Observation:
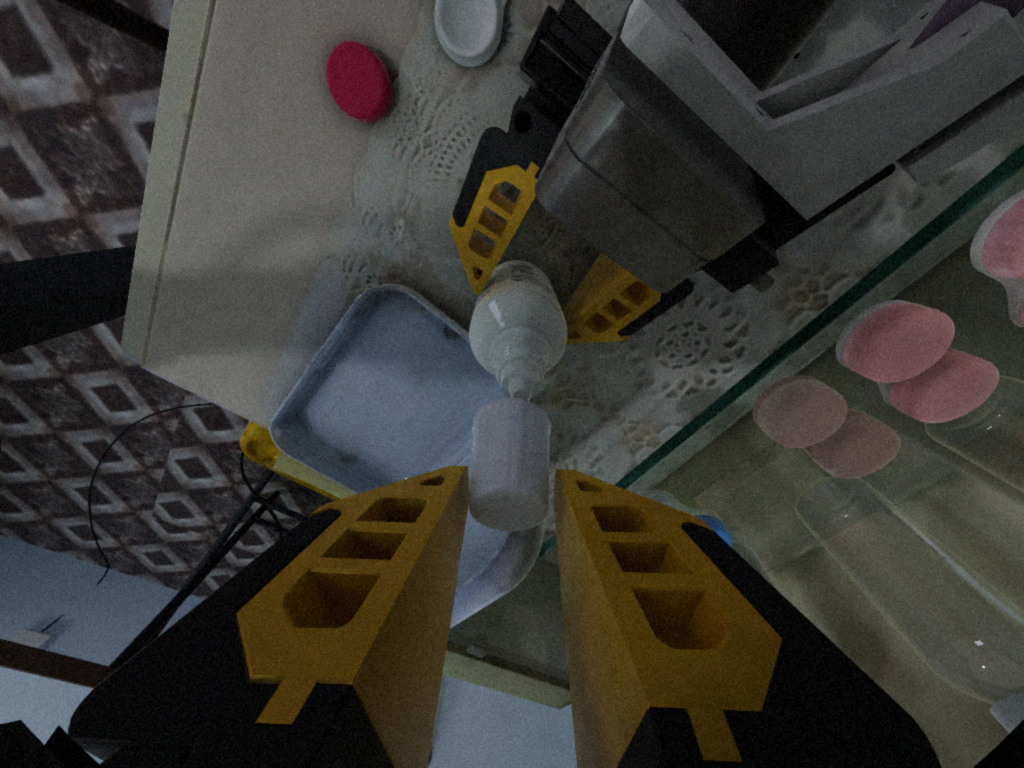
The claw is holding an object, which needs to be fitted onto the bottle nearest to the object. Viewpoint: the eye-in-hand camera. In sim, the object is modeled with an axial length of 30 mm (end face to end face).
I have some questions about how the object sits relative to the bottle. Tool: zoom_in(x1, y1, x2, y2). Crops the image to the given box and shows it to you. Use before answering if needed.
zoom_in(450, 350, 600, 500)
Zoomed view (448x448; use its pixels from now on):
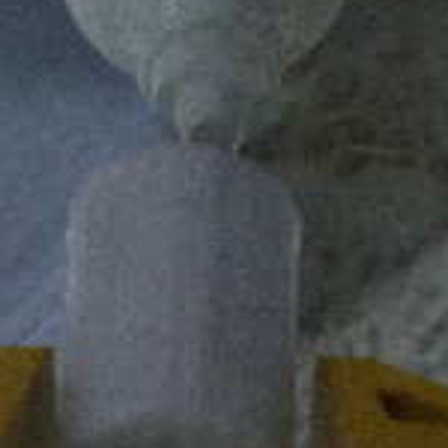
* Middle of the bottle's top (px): (211, 138)
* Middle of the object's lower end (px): (184, 228)
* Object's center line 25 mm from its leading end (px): (176, 431)
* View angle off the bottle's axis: 31 degrees
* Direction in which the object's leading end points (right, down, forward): [0.03, -0.61, 0.79]
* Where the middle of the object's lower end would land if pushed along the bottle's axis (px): (184, 199)
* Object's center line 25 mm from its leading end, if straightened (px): (180, 403)

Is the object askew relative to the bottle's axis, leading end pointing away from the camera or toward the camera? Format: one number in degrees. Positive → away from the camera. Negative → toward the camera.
-8

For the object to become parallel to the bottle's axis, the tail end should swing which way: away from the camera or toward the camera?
Toward

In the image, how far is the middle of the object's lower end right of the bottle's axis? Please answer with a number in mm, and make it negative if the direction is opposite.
-3.0

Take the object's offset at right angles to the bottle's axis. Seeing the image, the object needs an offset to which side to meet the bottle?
The right

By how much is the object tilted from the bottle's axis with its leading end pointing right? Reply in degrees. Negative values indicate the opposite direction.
1

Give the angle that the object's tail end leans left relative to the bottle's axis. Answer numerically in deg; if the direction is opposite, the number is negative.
1

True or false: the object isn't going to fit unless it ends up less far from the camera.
True

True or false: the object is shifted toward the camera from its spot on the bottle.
False
